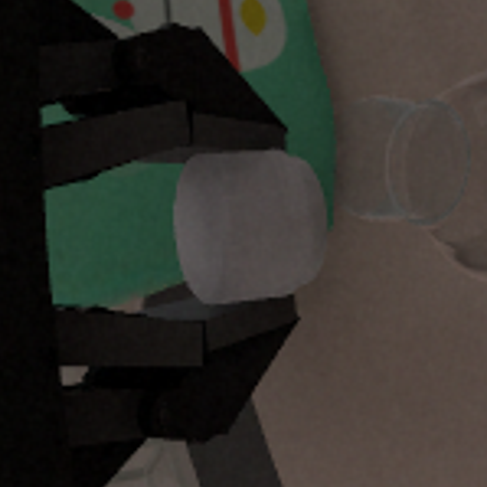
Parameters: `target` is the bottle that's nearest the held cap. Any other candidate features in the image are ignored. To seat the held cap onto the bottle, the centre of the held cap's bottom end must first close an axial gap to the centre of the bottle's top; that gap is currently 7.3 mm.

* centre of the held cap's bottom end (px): (295, 220)
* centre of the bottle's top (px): (368, 157)
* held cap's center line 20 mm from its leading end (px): (215, 227)
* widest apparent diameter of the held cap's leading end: 130 px
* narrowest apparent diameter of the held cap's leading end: 61 px
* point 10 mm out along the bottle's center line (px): (329, 154)
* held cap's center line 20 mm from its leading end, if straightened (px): (216, 220)
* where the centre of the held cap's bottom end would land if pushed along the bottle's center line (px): (322, 220)

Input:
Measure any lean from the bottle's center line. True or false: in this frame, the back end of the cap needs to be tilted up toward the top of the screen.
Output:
True

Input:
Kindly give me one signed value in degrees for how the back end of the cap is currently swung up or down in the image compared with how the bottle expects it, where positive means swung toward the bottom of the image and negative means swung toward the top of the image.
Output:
+5°

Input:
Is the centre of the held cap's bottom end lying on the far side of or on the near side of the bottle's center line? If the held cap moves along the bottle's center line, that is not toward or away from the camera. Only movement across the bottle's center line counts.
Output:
far side

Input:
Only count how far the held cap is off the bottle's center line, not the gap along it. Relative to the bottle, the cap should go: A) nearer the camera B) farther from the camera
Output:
A
